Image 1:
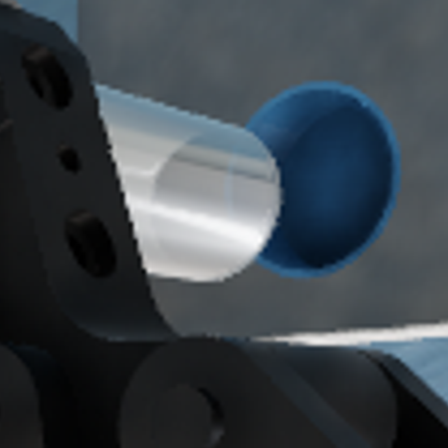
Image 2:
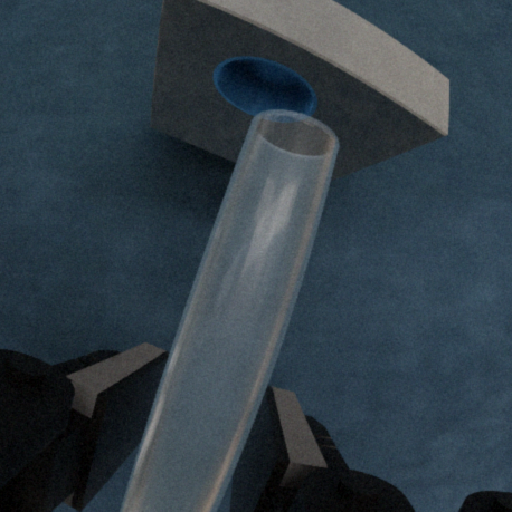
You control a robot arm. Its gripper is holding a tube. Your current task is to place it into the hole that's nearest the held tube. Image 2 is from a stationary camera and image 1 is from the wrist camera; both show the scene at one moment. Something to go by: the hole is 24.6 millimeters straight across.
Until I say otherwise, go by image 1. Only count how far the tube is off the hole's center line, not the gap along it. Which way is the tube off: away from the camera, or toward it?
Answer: away
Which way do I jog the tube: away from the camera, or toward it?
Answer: toward
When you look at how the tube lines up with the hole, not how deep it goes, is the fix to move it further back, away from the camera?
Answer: No
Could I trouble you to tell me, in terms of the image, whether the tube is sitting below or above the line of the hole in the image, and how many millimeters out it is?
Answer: Below, 6.0 mm
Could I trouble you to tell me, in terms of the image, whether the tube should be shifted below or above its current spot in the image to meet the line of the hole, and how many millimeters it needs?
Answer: Above, 6.0 mm
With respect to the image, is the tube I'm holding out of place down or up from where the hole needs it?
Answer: down
